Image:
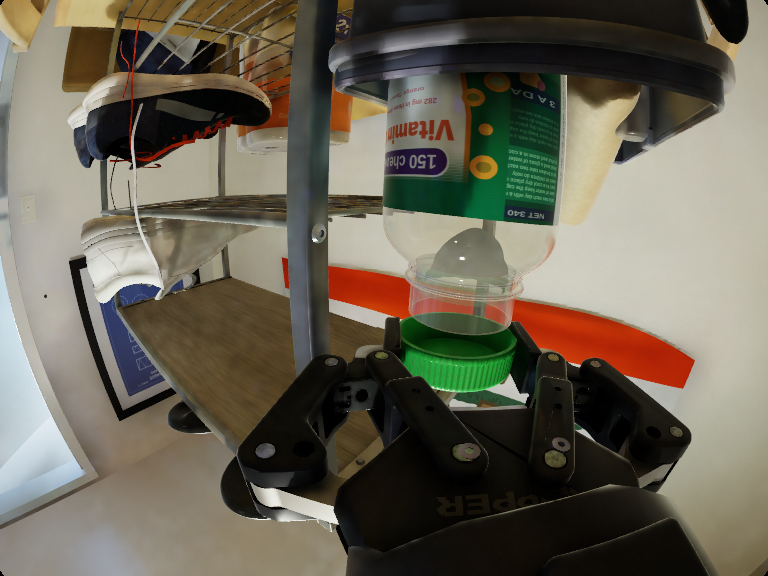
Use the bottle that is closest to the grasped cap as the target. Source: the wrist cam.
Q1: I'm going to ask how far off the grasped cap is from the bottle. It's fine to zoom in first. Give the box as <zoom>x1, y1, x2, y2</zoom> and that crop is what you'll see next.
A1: <zoom>370, 230, 580, 440</zoom>
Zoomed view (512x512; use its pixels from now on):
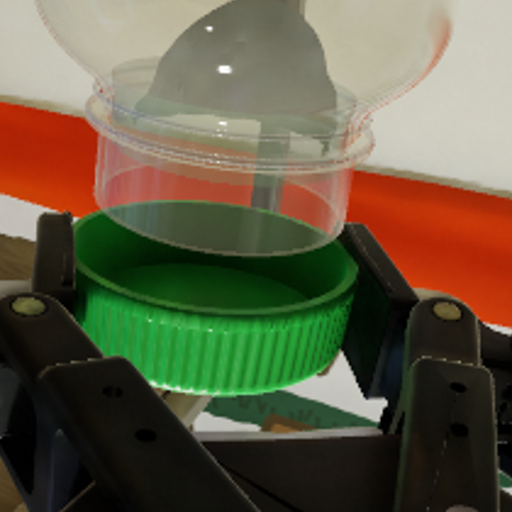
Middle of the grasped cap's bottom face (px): (211, 247)
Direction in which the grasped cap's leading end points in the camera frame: [0.03, -0.97, -0.25]
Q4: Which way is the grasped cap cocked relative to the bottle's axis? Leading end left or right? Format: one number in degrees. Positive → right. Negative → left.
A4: -1.4
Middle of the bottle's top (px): (219, 203)
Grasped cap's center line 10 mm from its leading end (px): (205, 293)
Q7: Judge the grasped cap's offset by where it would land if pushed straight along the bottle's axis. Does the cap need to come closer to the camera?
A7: No.
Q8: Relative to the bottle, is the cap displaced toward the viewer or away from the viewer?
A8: Toward the viewer
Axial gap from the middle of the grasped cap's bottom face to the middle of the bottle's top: 8.1 mm
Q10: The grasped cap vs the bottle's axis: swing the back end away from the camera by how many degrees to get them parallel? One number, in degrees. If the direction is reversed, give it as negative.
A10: 2.9
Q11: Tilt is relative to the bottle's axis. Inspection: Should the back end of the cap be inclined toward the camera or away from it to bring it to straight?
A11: The back end should be inclined 2.9° away from the camera.
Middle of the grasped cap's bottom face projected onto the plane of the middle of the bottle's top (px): (216, 209)
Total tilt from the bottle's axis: 3.2°
